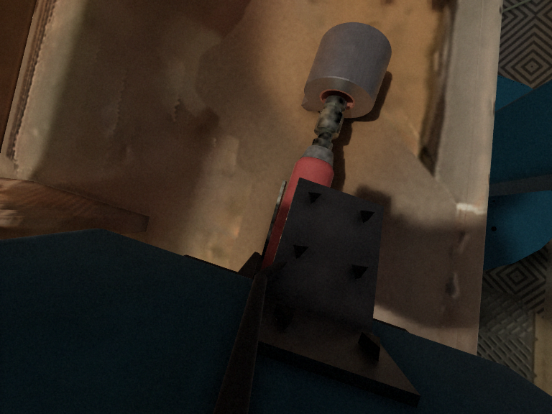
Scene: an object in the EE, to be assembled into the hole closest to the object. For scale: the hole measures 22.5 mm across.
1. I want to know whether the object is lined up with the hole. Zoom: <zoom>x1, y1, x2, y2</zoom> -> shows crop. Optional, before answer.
<zoom>270, 30, 420, 180</zoom>
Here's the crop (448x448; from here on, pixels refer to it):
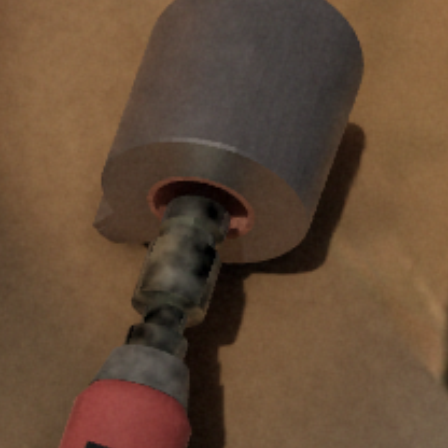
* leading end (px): (198, 212)

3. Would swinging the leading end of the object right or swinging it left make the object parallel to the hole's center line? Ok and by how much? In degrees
right, 1.5°
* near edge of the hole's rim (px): (209, 183)
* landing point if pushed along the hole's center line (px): (201, 205)

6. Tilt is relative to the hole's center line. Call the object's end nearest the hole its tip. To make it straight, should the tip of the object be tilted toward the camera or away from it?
The tip should be tilted 4.6° toward the camera.

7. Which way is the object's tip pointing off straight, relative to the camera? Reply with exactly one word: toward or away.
away
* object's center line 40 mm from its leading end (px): (145, 375)
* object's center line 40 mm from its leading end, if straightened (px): (139, 378)

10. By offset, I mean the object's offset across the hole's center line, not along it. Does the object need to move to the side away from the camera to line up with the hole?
Yes
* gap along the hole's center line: 1.8 mm
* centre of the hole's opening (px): (199, 210)
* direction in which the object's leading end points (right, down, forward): [0.32, -0.95, 0.05]
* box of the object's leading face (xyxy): [166, 191, 231, 232]
